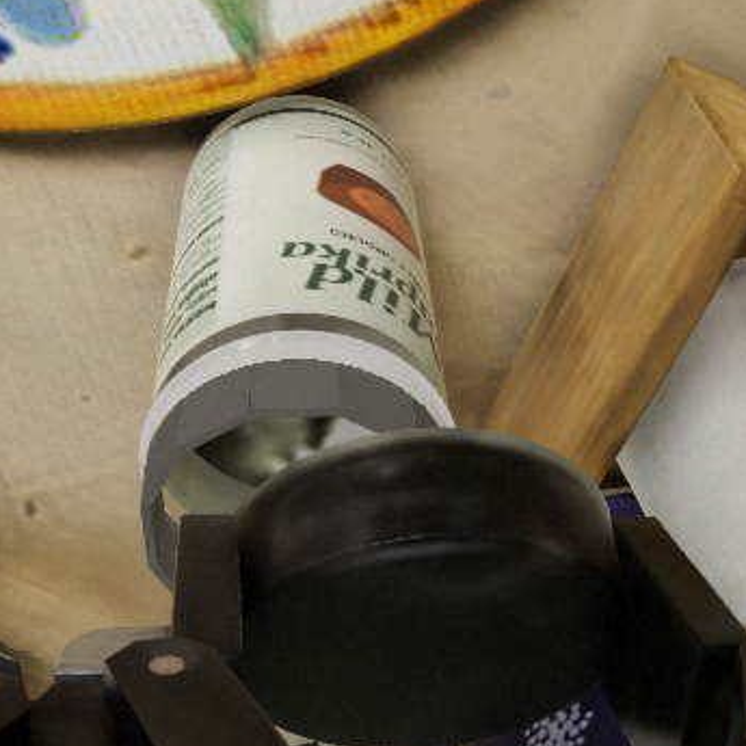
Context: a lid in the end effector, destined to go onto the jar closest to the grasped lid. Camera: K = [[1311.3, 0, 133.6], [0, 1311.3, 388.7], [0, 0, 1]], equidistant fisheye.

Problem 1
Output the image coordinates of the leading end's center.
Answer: (416, 555)
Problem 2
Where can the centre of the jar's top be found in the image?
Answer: (299, 534)
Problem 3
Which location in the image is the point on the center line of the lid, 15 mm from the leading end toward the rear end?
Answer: (427, 653)
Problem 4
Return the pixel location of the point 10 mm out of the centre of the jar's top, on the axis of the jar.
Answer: (299, 584)
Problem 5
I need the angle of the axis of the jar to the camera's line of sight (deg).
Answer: 42°
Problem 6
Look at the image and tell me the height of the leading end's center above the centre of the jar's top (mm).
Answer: 12.5 mm
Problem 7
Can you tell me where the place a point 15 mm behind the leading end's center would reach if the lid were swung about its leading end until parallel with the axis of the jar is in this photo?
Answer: (424, 638)
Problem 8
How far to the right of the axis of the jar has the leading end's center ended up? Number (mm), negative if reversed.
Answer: 15.8
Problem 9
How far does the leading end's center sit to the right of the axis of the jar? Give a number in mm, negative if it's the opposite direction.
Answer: 15.8
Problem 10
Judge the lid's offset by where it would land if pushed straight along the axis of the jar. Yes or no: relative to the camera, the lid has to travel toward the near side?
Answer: No
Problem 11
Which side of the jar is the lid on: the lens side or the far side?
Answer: the lens side
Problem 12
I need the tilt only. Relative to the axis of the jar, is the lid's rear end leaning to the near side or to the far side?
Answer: far side
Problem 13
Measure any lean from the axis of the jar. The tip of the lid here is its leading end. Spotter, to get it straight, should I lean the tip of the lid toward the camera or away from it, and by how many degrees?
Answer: Away from the camera, 12°
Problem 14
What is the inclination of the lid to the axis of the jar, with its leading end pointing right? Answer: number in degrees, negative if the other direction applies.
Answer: -1
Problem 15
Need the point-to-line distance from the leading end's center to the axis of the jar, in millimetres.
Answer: 17.0 mm
